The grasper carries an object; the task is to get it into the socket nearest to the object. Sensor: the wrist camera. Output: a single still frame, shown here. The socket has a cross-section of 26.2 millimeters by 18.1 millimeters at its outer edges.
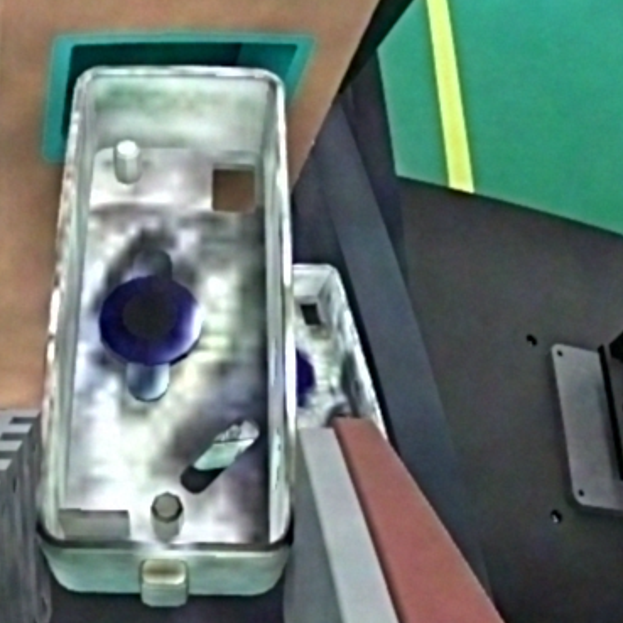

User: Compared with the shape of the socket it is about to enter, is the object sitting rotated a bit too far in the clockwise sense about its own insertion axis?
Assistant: No
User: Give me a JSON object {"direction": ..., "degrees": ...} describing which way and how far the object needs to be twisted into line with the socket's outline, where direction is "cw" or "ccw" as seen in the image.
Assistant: {"direction": "cw", "degrees": 10}
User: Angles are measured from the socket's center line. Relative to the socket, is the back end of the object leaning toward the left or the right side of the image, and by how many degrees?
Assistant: Toward the left side, 14 degrees
